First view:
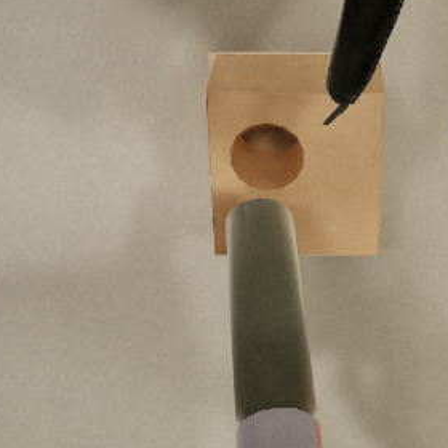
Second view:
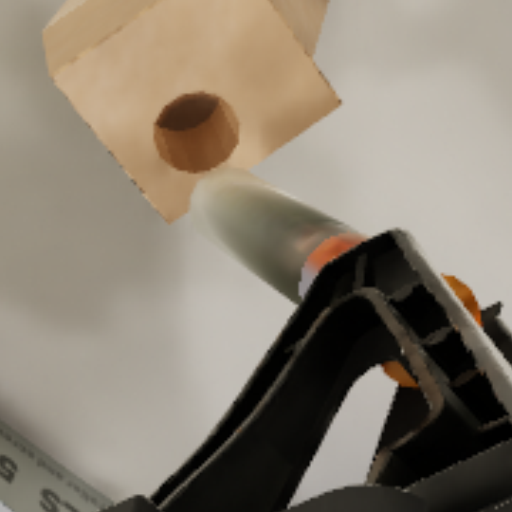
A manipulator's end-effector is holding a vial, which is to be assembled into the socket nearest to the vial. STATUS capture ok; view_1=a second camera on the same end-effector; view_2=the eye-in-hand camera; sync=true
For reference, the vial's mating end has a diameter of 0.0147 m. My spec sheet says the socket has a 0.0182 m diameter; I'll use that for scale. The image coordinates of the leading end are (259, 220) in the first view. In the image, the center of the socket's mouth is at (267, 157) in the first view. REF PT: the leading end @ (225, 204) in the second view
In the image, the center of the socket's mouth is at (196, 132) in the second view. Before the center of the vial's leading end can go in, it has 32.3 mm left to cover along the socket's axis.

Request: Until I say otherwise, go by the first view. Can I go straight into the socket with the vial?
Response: Not yet. Swing the vial's tail end 8° left and 14° towards the camera, pivoting on its leading end. Then slide it straight in.
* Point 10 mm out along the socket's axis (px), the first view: (265, 175)
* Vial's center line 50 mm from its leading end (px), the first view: (276, 414)
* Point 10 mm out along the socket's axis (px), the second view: (205, 152)
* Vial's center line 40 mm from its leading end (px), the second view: (309, 258)
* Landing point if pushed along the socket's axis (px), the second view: (195, 134)
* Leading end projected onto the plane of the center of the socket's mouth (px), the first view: (266, 155)
